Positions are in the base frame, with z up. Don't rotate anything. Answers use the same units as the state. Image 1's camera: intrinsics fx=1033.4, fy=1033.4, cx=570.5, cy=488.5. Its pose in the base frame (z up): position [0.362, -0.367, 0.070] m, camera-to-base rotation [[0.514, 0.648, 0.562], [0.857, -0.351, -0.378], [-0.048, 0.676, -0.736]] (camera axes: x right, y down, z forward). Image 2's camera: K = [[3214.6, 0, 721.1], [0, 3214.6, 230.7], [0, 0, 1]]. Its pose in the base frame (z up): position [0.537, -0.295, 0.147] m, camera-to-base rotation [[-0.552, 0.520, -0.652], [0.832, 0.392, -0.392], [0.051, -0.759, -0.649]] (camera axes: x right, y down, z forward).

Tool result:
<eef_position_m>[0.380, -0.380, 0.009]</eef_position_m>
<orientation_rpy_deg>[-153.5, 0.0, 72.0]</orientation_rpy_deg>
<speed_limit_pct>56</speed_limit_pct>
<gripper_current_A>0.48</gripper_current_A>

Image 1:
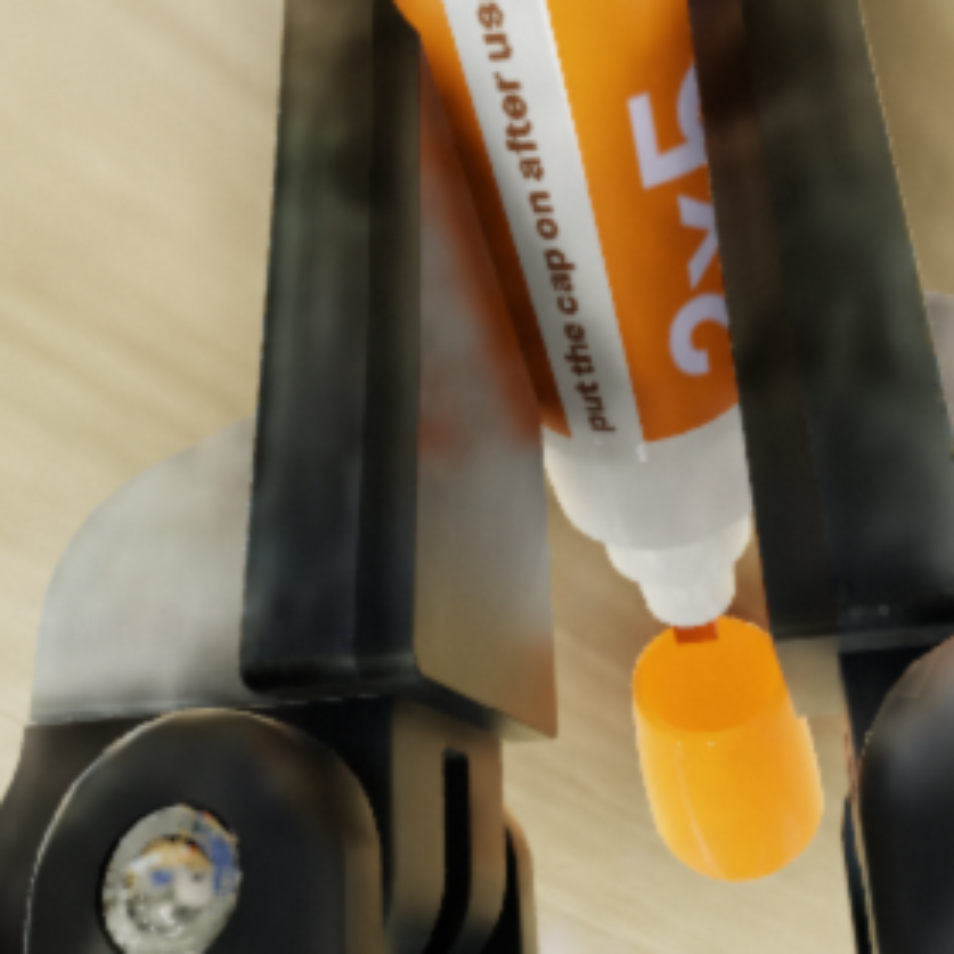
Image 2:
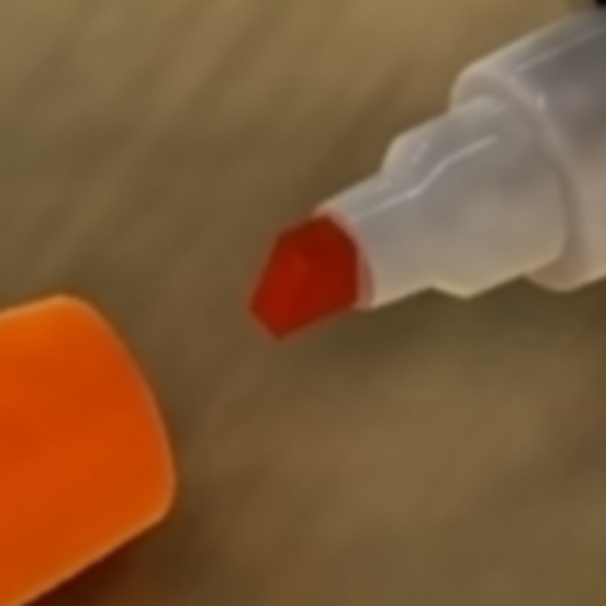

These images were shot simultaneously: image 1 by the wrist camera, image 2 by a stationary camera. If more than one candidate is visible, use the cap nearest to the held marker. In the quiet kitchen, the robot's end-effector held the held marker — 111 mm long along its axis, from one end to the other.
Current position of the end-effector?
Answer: [0.380, -0.380, 0.009]

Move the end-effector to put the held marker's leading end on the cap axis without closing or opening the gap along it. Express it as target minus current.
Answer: [0.000, 0.000, -0.003]

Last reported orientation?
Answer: [-153.5, 0.0, 72.0]
